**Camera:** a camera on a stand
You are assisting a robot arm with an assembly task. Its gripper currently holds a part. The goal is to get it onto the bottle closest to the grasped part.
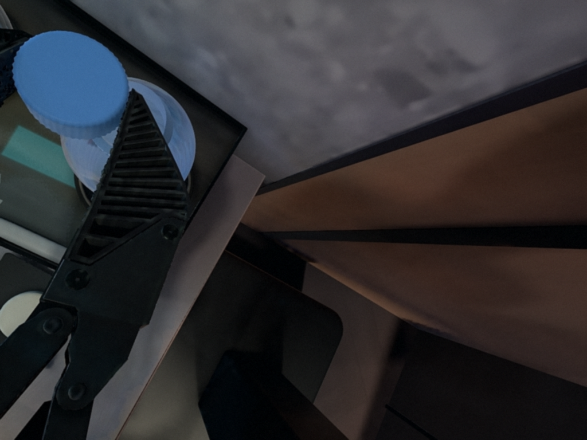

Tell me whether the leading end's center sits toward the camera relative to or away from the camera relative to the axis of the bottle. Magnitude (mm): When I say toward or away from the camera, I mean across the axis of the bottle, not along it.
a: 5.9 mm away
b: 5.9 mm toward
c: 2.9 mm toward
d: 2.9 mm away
a

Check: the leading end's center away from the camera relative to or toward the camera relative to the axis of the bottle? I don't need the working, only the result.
away

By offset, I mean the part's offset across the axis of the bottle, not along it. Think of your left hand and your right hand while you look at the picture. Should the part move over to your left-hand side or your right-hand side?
It should move over to the right-hand side.

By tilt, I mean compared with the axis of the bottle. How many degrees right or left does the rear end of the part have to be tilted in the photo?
4° left.

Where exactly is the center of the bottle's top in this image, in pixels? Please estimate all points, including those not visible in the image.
(130, 113)

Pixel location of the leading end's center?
(78, 95)

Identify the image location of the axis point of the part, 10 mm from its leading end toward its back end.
(75, 83)

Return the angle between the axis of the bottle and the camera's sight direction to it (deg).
18°

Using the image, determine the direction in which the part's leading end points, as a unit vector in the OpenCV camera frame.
[-0.48, 0.07, 0.88]

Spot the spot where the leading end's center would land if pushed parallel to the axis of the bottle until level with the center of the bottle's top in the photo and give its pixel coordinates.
(81, 102)

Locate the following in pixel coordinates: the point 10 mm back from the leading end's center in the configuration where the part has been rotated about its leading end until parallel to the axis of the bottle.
(72, 83)
